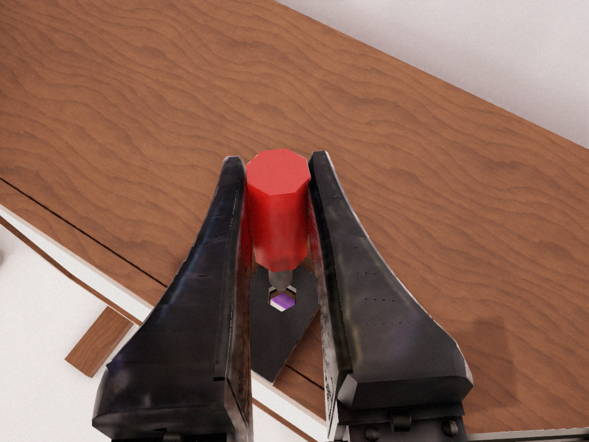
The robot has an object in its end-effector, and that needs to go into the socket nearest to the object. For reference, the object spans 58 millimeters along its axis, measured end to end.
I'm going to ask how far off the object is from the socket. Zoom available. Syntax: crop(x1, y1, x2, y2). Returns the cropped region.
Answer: crop(250, 230, 350, 330)
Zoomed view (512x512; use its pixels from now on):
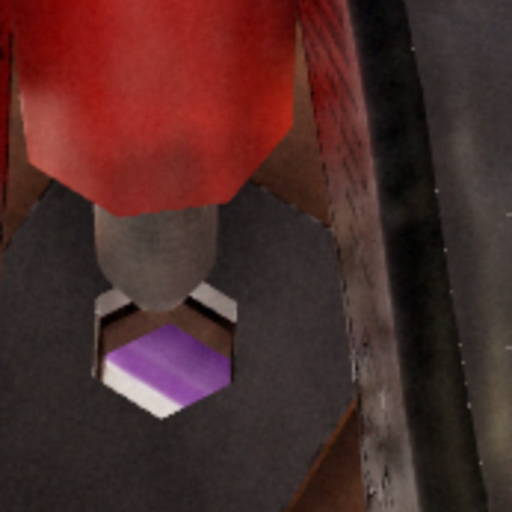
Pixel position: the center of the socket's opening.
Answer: (165,339)
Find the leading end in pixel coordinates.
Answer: (157,287)
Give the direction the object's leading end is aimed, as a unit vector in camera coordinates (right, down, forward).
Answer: [-0.01, 0.62, 0.79]
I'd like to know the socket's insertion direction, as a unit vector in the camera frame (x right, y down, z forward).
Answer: [-0.02, 0.42, 0.91]
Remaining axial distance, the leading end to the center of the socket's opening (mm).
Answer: 2.0 mm
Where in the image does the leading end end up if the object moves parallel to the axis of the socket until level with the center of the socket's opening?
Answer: (157,295)
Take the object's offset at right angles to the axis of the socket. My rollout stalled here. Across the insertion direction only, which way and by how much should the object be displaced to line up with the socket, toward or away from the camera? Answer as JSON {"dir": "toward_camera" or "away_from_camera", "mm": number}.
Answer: {"dir": "toward_camera", "mm": 3.1}
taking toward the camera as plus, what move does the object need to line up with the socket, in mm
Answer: +3.1 mm
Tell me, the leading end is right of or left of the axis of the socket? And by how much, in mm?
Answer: 0.5 mm left
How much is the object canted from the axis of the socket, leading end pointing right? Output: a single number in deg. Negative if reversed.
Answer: 0
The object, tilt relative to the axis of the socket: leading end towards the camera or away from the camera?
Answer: towards
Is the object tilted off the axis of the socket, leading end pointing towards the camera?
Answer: yes
